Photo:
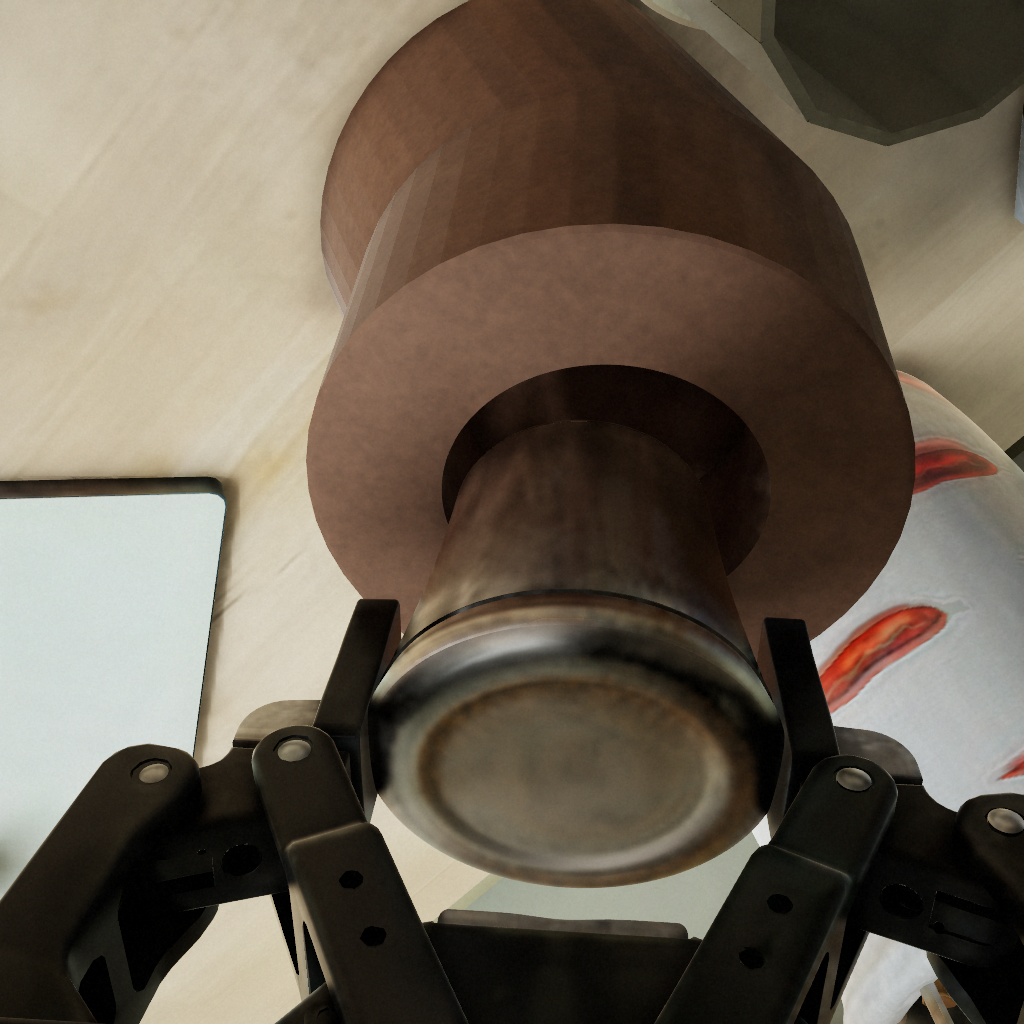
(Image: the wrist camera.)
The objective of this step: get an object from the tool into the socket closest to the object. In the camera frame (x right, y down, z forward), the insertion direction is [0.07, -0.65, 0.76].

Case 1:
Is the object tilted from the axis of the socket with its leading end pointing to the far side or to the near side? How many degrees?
far side, 1 degree

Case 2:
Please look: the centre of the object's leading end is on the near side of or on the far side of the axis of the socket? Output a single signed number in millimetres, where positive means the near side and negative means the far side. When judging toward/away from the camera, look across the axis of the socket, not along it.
-3.4

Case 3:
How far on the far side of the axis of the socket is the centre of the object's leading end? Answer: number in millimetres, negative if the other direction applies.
3.4

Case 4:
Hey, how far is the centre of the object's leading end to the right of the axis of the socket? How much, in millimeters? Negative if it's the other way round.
-4.3

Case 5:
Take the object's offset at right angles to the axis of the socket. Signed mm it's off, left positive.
4.3 mm
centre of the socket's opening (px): [604, 501]
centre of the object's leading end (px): [581, 521]
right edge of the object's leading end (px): [709, 525]
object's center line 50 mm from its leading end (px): [572, 722]
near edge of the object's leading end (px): [583, 416]
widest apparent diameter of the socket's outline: 328 px
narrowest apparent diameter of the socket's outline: 250 px
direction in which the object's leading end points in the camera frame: [0.07, -0.64, 0.77]
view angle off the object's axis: 40 degrees
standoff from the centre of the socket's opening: 2.2 mm
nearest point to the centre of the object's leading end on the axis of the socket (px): [604, 508]
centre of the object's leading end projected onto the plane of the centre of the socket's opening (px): [581, 514]
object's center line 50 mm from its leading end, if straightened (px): [573, 725]
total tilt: 1 degree
